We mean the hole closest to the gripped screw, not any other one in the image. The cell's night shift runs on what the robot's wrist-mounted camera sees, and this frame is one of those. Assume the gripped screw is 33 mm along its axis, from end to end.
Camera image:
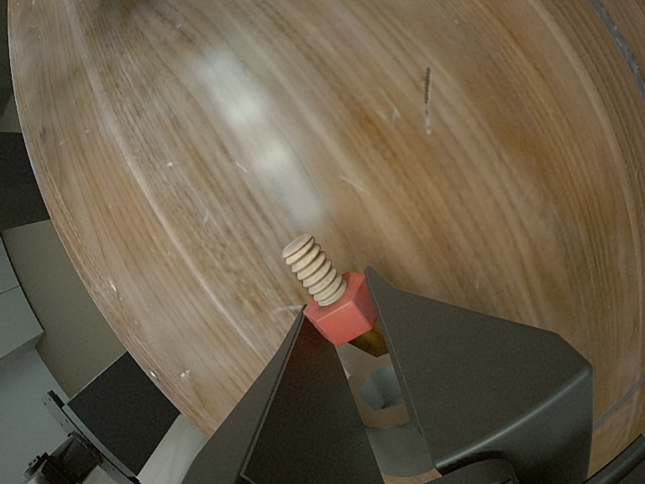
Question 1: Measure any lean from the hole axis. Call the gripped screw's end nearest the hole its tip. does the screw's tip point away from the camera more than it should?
yes

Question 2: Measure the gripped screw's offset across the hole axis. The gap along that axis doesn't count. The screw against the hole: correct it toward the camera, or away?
toward the camera

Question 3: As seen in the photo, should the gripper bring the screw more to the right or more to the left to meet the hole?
It should bring it more to the right.

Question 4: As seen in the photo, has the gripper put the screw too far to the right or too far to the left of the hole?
It has put it too far to the left.

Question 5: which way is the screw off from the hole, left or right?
left

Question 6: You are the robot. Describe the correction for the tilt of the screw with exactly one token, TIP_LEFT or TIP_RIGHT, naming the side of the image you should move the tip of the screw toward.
TIP_LEFT
